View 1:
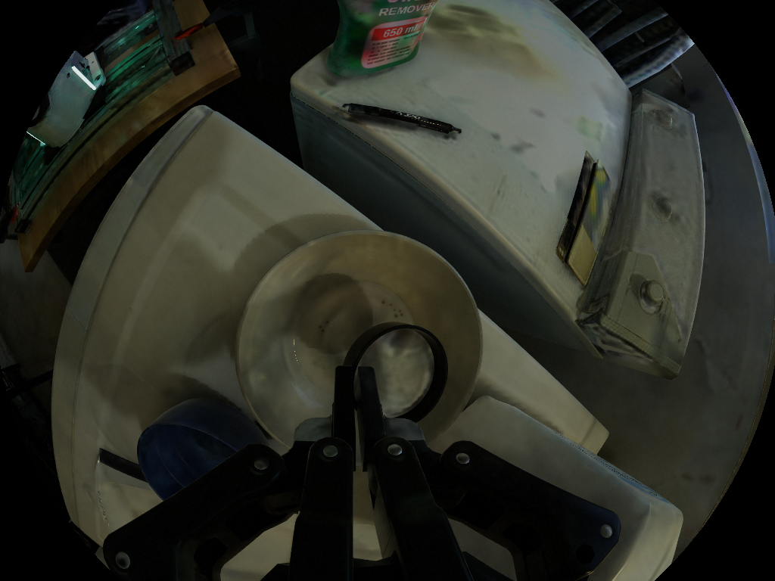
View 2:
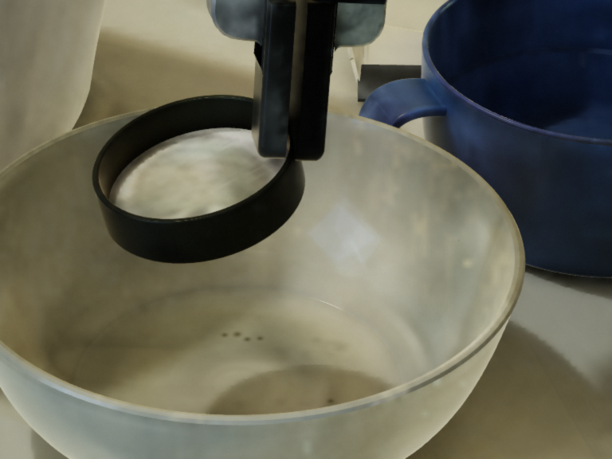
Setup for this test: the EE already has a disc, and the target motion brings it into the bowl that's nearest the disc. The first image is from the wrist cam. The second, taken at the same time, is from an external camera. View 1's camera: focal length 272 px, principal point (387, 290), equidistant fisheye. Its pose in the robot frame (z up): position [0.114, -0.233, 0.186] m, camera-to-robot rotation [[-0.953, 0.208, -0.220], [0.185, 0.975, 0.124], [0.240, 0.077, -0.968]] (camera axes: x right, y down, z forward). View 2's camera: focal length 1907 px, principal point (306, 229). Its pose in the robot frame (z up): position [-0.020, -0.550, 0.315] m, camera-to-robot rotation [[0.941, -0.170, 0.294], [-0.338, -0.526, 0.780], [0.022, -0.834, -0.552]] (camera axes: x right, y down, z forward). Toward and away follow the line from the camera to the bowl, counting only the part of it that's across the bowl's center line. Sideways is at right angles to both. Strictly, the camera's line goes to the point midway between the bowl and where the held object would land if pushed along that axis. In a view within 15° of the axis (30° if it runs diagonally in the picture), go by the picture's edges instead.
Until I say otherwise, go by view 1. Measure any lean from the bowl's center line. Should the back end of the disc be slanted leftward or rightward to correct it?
It should be slanted leftward.
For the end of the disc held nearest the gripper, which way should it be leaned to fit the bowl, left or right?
left
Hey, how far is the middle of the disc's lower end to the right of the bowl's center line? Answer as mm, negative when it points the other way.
8.2
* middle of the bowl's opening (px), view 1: (368, 366)
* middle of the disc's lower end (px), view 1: (390, 372)
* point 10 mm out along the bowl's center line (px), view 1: (371, 373)
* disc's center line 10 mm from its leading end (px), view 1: (400, 378)
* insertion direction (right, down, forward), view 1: [-0.24, -0.08, 0.97]
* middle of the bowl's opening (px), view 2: (239, 240)
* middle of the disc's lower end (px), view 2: (204, 198)
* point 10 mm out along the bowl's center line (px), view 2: (239, 206)
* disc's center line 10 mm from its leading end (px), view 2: (196, 165)
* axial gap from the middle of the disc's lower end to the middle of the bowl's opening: 14.0 mm
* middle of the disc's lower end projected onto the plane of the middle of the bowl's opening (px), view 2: (205, 246)
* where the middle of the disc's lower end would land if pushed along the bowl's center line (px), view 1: (383, 362)
